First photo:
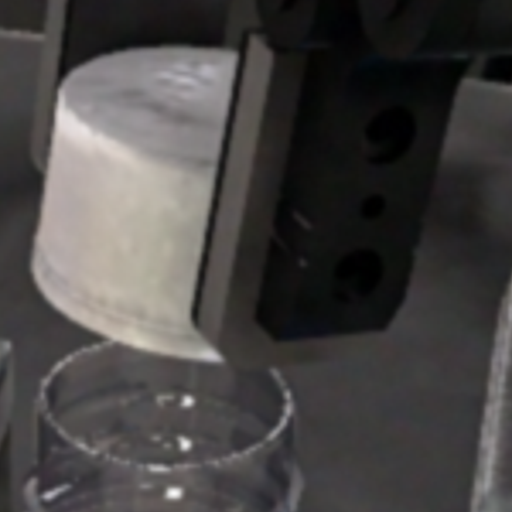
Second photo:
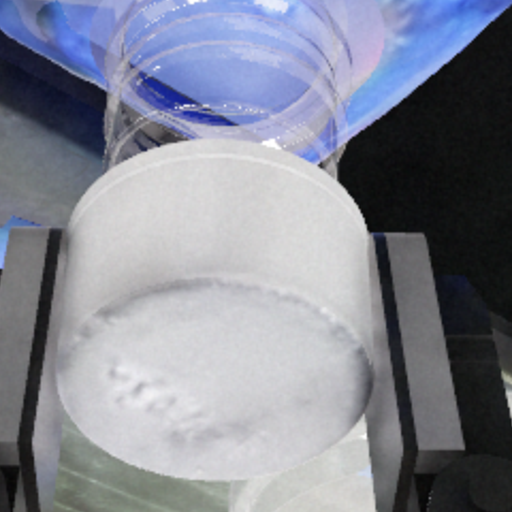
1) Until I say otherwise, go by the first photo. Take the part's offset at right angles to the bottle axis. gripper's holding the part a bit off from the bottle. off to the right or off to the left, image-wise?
to the right
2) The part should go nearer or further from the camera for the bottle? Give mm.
Nearer, 1.5 mm.
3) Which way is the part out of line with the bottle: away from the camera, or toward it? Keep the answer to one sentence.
It is out of line away from the camera.
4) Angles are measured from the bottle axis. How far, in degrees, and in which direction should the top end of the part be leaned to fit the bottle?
5.8° to the left
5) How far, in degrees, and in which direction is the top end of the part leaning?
5.8° to the right
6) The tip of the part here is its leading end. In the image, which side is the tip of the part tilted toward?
Left
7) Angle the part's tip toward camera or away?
away
